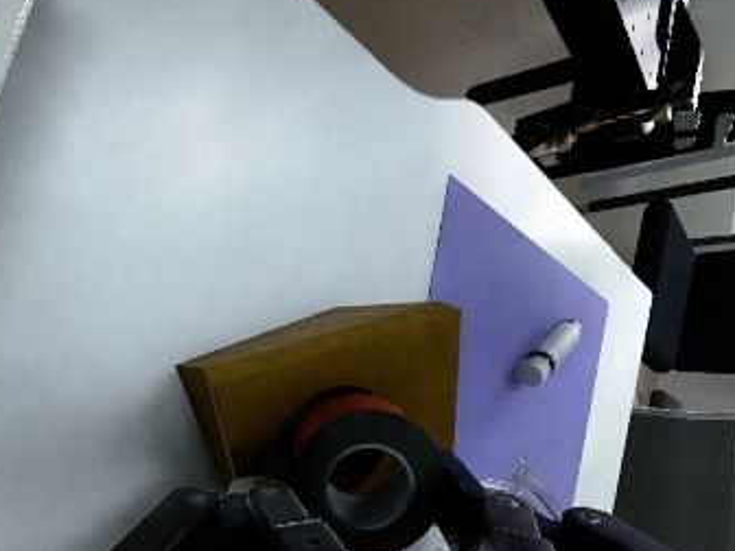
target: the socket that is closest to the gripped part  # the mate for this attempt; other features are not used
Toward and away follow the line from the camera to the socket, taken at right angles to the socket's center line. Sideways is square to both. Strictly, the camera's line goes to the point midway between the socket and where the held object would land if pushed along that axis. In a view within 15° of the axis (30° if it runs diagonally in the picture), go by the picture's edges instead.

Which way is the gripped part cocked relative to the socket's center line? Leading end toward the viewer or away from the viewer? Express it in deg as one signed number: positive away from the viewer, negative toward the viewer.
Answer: 25
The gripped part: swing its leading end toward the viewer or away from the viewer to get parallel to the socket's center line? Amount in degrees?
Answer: Toward, 25°
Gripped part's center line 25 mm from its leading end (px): x=368, y=486
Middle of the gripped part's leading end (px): x=356, y=461
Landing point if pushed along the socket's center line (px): x=341, y=443
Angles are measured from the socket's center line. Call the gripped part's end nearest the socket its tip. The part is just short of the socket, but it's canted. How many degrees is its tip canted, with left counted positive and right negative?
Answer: -6°
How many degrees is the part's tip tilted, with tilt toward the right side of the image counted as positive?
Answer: 6°
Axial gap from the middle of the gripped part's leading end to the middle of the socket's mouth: 12.9 mm
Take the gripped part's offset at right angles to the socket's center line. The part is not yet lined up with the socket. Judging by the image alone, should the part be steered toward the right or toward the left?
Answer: Toward the left
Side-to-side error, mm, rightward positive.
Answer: 2.8 mm
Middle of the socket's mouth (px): x=333, y=446
